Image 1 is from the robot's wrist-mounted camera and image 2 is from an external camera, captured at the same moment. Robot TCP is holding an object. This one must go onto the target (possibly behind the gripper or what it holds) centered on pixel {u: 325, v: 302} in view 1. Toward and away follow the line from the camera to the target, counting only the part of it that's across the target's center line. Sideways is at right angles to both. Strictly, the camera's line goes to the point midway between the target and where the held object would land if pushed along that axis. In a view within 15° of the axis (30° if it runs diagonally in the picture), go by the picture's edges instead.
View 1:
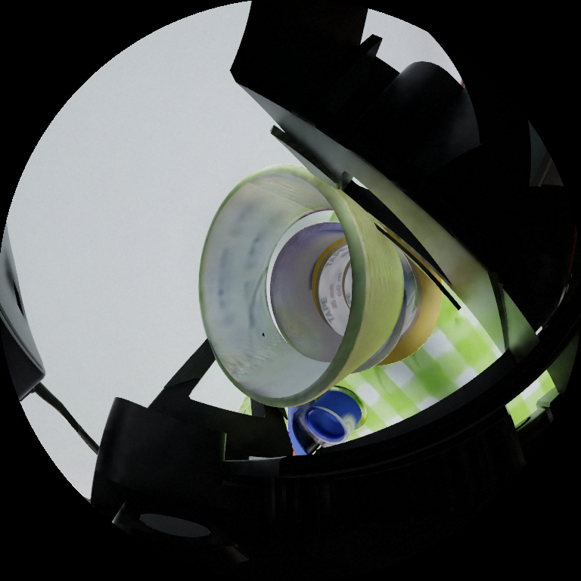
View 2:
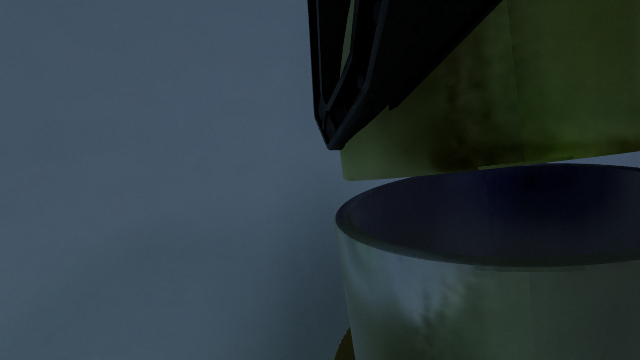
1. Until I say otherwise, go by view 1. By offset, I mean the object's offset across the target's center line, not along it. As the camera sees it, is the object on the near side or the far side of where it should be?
the near side
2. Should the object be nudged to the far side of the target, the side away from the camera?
Yes
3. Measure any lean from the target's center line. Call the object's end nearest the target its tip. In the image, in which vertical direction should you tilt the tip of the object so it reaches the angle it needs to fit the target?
Up
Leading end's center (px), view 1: (317, 286)
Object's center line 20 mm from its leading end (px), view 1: (290, 285)
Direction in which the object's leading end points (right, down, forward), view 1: [0.67, -0.01, 0.74]
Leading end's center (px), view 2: (493, 161)
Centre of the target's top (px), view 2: (497, 195)
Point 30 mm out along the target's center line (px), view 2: (488, 75)
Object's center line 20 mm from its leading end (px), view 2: (485, 89)
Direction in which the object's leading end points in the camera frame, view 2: [0.13, 0.99, 0.02]
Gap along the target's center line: 7.1 mm
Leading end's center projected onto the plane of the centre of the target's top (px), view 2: (495, 186)
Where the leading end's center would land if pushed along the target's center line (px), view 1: (325, 284)
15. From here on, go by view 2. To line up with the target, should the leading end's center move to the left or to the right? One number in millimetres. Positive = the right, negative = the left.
0.2
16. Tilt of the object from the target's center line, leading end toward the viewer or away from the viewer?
Toward
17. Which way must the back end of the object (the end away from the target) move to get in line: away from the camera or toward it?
Toward it
